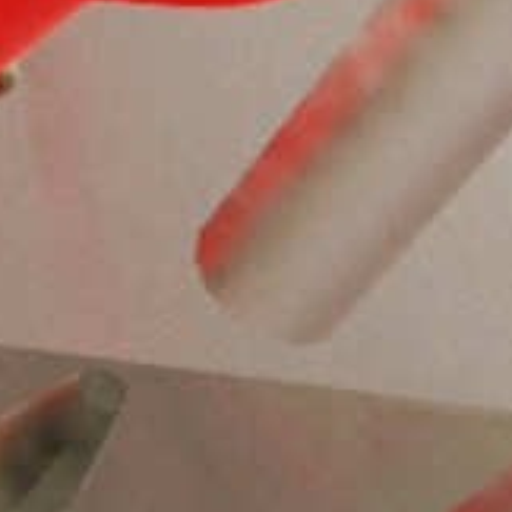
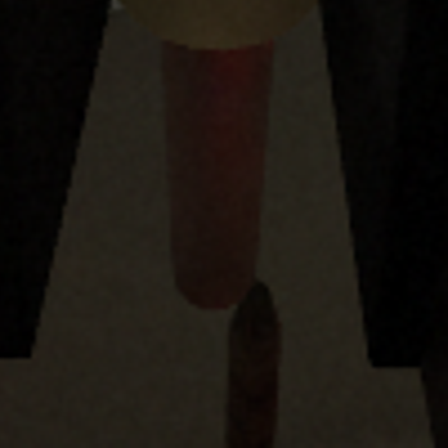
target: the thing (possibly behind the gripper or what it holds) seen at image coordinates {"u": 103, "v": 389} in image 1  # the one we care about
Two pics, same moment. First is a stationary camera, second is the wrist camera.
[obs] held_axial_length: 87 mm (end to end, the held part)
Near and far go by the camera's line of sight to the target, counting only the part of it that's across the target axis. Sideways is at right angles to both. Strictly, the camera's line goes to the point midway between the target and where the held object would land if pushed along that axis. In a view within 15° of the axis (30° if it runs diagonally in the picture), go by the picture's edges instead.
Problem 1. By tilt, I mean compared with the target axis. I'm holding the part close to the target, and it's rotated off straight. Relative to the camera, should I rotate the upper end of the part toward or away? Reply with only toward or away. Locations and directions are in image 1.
toward
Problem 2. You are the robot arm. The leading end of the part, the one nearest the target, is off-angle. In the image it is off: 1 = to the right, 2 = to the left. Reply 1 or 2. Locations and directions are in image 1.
1
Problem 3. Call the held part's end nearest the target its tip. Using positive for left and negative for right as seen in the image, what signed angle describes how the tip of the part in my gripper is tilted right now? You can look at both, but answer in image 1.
-4°
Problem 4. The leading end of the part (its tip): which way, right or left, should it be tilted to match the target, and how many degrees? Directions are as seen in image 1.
Left, 4°
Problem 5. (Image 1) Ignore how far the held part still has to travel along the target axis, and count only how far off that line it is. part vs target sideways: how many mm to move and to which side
3.1 mm, left
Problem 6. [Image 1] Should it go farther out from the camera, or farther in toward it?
Farther in toward the camera, 6.6 mm.
